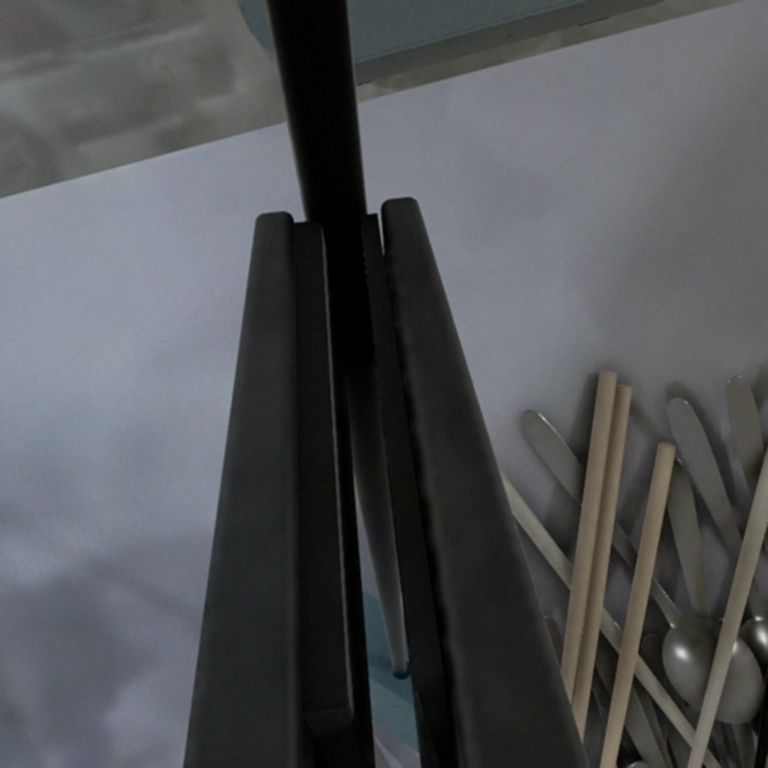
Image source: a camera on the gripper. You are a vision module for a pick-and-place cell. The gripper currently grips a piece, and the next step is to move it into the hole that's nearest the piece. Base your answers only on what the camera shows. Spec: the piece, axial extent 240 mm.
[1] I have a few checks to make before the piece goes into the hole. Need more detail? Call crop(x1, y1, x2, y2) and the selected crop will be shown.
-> crop(350, 600, 450, 700)
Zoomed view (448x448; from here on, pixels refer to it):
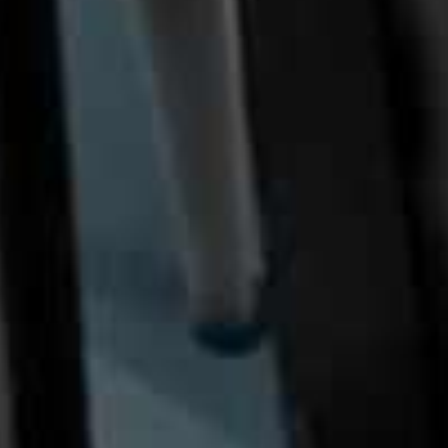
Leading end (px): (224, 305)
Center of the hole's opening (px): (231, 312)
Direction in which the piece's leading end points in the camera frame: [0.05, 0.57, 0.82]
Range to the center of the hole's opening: 27.3 cm
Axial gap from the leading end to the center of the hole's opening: 1.6 mm
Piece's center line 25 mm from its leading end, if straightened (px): (203, 142)

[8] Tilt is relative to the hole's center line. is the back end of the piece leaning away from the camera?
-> no

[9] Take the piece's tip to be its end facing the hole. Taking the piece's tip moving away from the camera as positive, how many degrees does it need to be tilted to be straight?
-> -13°
